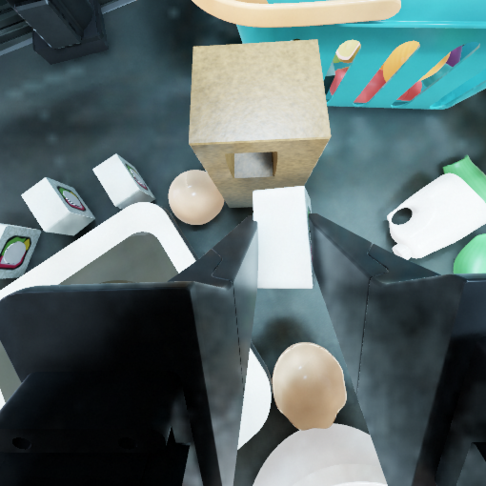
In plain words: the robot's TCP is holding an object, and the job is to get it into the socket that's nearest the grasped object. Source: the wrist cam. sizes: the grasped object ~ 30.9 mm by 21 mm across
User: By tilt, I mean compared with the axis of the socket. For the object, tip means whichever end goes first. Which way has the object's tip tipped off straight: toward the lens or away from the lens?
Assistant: Toward the lens, by 3°.
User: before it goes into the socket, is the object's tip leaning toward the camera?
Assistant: yes
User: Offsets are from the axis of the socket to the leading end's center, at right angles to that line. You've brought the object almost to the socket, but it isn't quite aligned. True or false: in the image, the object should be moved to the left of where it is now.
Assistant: True
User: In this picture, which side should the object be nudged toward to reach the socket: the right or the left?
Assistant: It should be nudged toward the left.
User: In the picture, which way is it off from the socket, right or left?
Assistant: right
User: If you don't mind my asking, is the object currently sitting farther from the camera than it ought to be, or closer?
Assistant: closer
